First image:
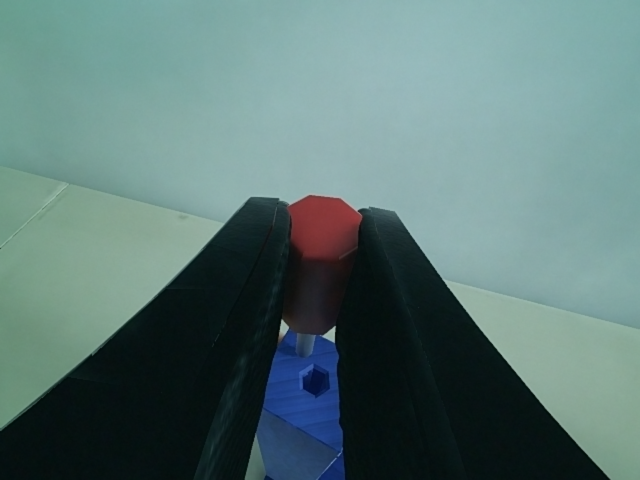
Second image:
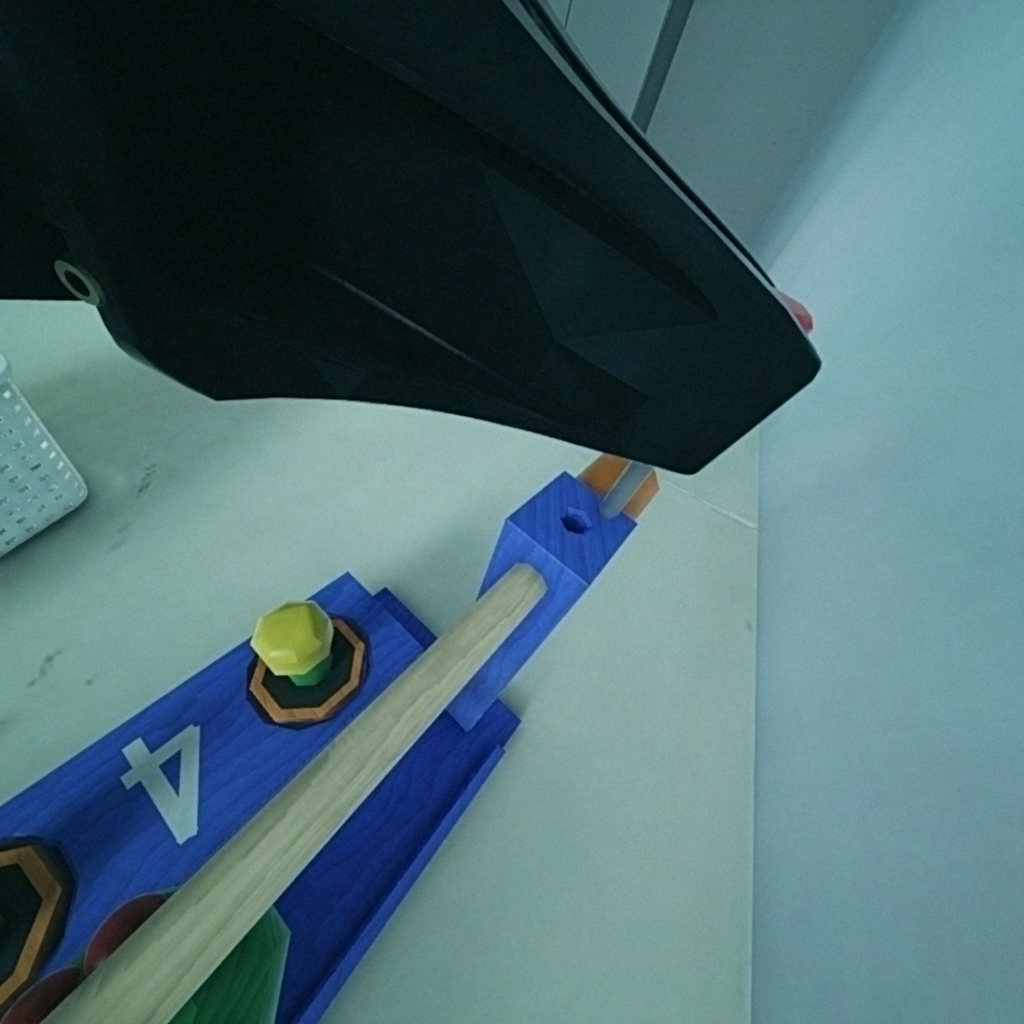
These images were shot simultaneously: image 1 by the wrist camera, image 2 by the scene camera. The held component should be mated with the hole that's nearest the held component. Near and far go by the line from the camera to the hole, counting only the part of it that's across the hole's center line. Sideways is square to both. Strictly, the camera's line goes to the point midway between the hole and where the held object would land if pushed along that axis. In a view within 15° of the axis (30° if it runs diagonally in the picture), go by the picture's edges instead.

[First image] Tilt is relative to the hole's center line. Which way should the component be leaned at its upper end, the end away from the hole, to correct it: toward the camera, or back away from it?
Toward the camera

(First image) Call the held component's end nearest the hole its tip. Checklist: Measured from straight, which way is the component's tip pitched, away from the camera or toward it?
The tip is pitched 2° toward the camera.

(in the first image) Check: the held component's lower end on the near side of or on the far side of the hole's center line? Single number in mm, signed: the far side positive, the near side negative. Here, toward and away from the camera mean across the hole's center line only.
5.3

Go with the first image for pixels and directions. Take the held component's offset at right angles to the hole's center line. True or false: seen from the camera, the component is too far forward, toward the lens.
False

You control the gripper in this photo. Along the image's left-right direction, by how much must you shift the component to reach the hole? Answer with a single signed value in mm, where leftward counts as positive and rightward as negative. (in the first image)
-4.0 mm

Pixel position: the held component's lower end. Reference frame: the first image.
(303, 354)

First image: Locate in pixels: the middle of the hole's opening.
(314, 380)

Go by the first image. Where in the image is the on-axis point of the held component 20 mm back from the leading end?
(309, 315)

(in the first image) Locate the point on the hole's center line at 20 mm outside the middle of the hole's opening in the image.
(322, 348)

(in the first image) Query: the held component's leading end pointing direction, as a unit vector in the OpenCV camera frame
[-0.10, 0.64, 0.76]

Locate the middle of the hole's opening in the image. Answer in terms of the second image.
(575, 521)

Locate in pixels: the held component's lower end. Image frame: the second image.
(603, 517)

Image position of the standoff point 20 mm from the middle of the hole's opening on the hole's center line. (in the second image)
(615, 455)

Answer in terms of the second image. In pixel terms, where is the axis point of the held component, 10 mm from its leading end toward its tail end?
(624, 488)

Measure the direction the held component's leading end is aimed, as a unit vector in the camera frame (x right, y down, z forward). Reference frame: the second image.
[-0.26, 0.61, 0.75]

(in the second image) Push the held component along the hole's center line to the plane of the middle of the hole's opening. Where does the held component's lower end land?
(601, 519)

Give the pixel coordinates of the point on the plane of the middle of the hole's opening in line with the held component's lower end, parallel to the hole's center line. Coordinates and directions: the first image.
(303, 355)

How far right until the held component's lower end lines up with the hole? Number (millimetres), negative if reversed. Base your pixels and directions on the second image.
-4.6

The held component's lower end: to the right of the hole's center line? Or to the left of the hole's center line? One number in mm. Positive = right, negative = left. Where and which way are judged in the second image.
4.6
